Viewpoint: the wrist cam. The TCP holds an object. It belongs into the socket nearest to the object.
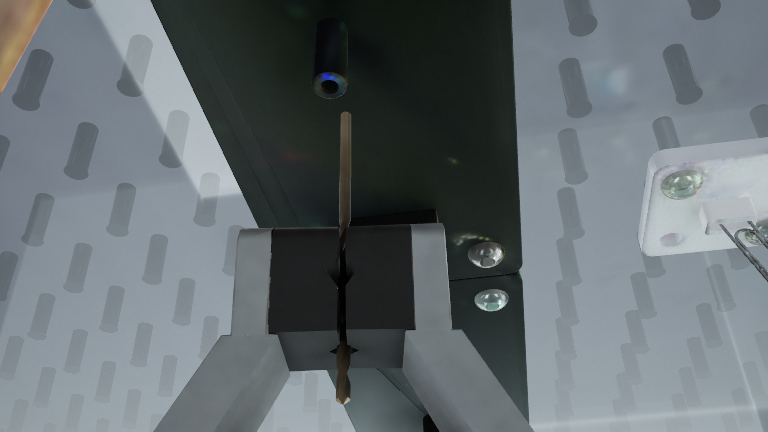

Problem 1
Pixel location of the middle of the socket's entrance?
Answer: (329, 87)
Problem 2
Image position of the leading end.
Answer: (345, 114)
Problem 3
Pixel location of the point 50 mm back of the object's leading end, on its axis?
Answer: (343, 334)
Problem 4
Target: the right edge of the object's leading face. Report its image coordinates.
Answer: (351, 115)
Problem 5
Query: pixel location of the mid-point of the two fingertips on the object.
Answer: (343, 235)
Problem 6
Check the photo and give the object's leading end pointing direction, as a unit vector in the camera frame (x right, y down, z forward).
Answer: [-0.03, -0.72, 0.69]
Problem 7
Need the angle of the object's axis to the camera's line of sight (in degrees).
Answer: 39°
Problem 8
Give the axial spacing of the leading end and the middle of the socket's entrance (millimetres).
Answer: 7 mm
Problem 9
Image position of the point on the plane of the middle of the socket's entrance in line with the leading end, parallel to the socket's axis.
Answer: (346, 88)
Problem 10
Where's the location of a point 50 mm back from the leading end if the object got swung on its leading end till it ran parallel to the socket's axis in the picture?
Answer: (342, 354)
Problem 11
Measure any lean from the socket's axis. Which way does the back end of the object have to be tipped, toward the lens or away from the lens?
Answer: Away from the lens
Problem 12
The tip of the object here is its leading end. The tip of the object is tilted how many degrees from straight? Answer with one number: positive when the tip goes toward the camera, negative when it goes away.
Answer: -6°
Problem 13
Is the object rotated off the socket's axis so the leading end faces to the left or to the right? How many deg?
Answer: 0°
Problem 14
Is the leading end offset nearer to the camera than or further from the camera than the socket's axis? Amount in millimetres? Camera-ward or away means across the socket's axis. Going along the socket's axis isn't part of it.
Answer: 0 mm
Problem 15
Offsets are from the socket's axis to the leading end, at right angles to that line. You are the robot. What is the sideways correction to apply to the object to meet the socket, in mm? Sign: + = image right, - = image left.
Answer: -3 mm
